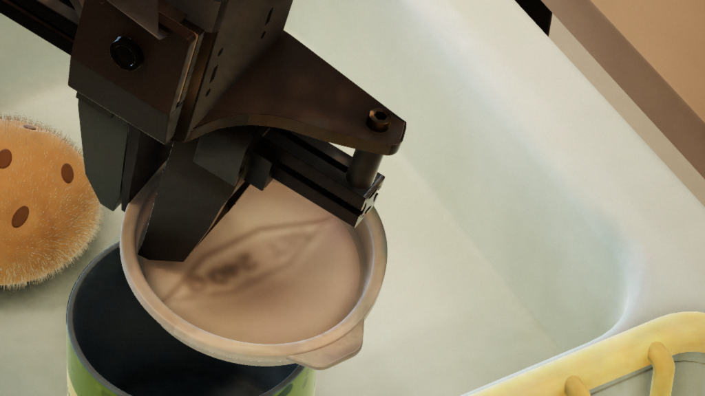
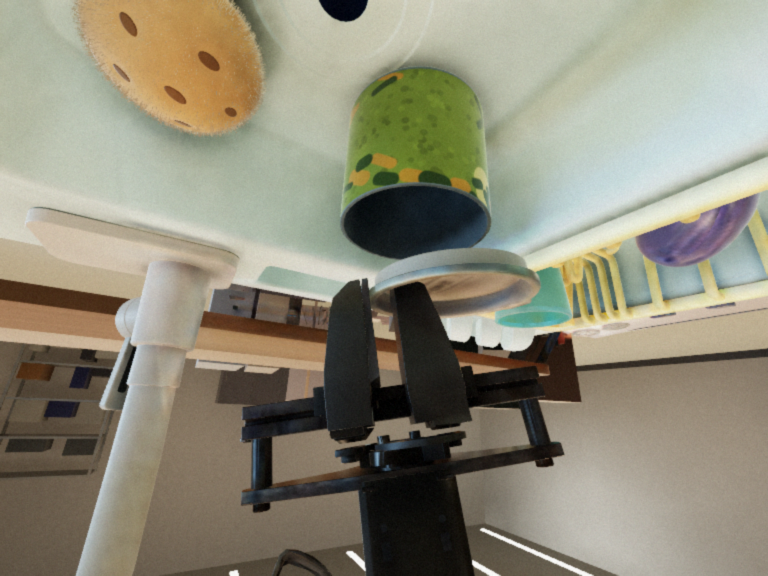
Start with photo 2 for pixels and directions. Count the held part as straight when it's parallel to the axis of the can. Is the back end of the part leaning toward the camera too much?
No
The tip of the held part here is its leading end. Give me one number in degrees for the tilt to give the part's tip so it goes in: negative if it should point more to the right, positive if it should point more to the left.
-5°
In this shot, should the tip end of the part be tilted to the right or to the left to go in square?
It should be tilted to the right.
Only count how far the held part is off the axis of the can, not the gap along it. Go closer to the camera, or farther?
Farther.
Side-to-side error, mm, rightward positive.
14.0 mm
